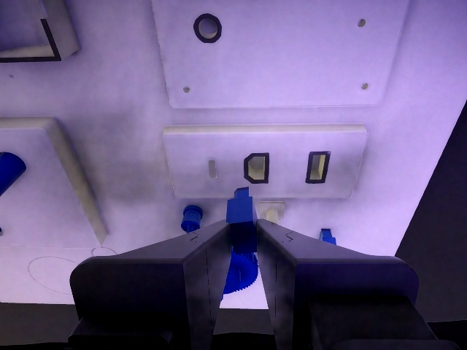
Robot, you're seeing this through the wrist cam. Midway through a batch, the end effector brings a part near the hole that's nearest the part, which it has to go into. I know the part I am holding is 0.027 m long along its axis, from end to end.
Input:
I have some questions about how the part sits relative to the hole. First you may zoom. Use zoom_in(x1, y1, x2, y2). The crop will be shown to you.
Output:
zoom_in(140, 100, 300, 260)
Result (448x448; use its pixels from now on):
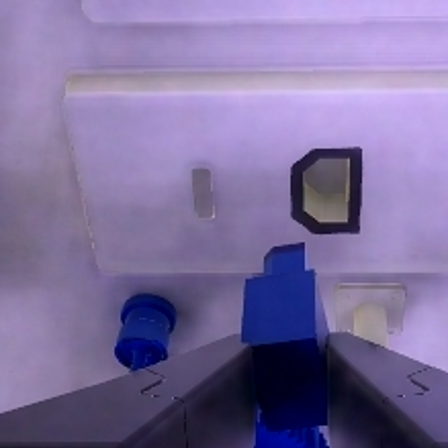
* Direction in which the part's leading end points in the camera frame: [0.03, -0.59, 0.80]
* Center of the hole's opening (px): x=326, y=192
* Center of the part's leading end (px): x=291, y=278
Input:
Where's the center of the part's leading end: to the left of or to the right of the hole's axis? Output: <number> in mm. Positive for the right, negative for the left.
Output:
-7
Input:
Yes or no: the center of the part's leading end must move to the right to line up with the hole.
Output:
Yes
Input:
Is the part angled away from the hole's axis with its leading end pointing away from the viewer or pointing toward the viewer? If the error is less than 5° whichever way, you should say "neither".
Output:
neither
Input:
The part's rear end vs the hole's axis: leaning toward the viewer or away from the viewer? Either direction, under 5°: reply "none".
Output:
none
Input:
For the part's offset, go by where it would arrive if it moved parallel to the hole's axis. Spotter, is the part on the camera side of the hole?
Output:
Yes
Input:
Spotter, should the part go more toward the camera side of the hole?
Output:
No
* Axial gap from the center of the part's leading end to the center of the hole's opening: 33 mm
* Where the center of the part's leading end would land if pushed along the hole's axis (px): x=294, y=175
